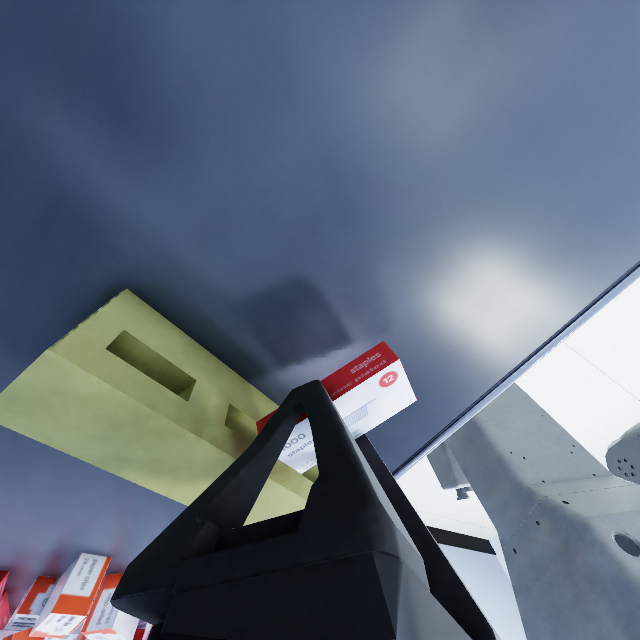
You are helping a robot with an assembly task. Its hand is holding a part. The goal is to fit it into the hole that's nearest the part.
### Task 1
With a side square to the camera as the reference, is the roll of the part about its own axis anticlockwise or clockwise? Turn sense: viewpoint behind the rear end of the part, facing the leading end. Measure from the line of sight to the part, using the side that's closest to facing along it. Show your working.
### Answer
Across its leading end, its midline runs from (276, 437) to (282, 462)
Square to the camera, that would run from (272, 436) to (285, 462)
So it's rolled about 33° clockwise
=> clockwise
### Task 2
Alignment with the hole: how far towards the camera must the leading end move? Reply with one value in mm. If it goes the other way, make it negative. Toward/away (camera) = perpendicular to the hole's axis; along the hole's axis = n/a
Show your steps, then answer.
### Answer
Leading end at (279, 449), hole at (254, 431)
Gap along the axis ≈ 12.0 mm
Pushed straight in, it lands at (260, 461)
Its miss has a component of 7.6 px nearer to the camera
Scale that way ≈ 1.3 px/mm
Offset = 7.6 / 1.3 = 5.8 mm
=> -5.8
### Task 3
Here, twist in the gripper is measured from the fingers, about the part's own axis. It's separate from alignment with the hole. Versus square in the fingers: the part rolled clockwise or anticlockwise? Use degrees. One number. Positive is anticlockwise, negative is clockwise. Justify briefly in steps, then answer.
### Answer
Across its leading end, its midline runs from (276, 437) to (282, 462)
Square in the fingers, that would run from (278, 439) to (280, 460)
So it's rolled about 15° anticlockwise
=> 15
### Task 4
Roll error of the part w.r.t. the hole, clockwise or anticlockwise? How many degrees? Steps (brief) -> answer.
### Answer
Across its leading end, its midline runs from (276, 437) to (282, 462)
Matched to the hole, that would run from (277, 438) to (280, 461)
So it's rolled about 11° anticlockwise
=> anticlockwise, 11 degrees
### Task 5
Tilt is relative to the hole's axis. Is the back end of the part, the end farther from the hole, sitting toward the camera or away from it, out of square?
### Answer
Away from it
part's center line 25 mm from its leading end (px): (324, 420)
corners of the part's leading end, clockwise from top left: (255, 421), (294, 450), (301, 474), (259, 447)
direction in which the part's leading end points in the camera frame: [-0.84, 0.54, 0.00]
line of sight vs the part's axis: 70 degrees
